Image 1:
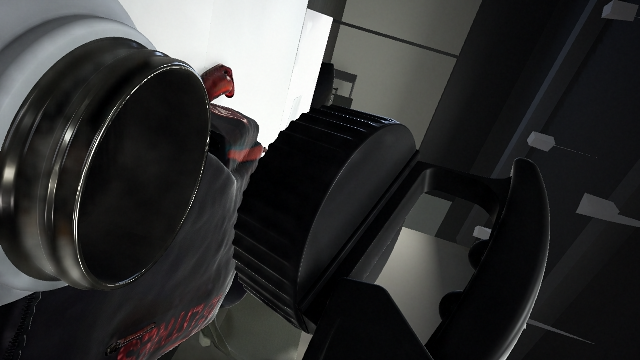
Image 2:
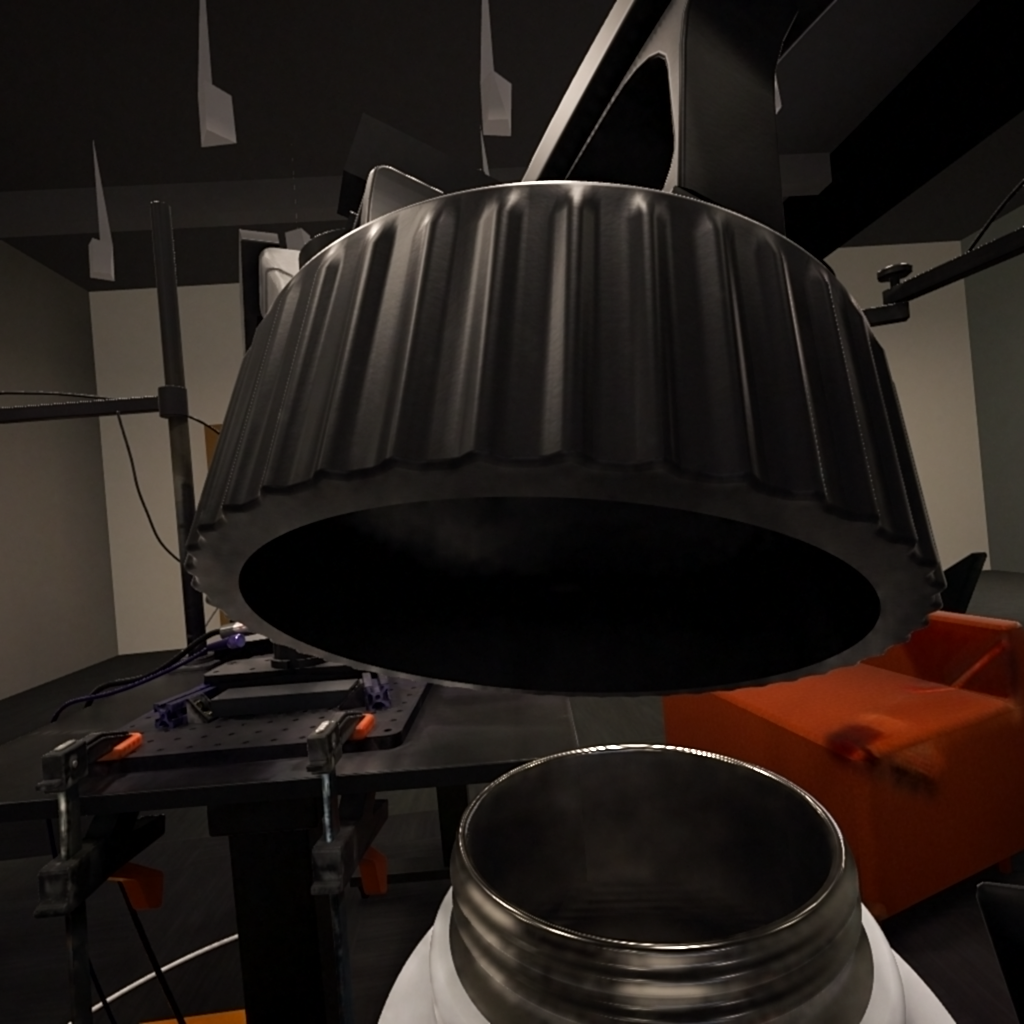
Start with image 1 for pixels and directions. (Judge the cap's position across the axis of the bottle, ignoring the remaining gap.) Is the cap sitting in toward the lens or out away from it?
out

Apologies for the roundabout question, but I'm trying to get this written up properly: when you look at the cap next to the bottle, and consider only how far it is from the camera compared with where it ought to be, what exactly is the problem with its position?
It's too far from the camera

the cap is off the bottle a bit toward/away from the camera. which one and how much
away, 34 mm

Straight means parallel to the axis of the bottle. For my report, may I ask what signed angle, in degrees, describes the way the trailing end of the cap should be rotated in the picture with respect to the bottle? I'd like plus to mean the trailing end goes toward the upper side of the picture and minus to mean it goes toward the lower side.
+7°

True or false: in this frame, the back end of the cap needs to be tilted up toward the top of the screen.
True

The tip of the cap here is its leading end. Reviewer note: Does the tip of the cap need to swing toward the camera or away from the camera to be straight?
The tip needs to swing 27° toward the camera.

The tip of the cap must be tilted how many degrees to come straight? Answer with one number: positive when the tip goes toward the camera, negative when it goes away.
+27°

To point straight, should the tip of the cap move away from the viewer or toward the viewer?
toward

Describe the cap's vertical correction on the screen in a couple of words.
Move it down
